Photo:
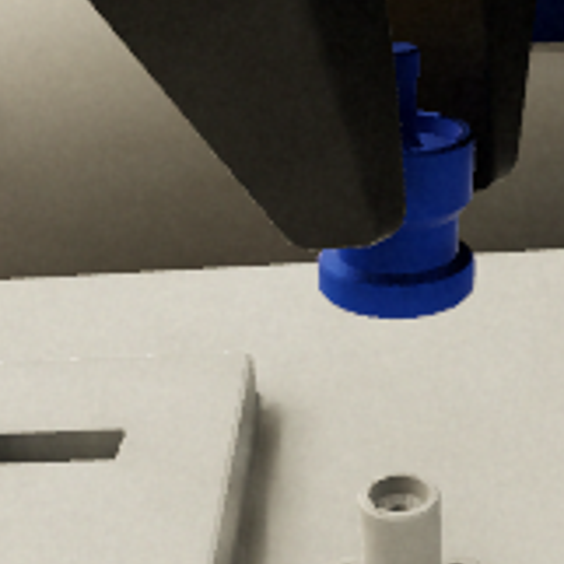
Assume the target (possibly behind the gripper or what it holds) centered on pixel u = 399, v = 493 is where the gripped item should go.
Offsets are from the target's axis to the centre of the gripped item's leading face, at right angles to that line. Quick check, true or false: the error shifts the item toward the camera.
False

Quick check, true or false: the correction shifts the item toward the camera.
True

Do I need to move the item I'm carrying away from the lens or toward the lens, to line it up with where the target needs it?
I need to move it toward the lens.

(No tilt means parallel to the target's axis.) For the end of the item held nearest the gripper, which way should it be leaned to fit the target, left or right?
left

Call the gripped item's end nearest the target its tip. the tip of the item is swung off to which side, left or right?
left

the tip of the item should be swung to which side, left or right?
right
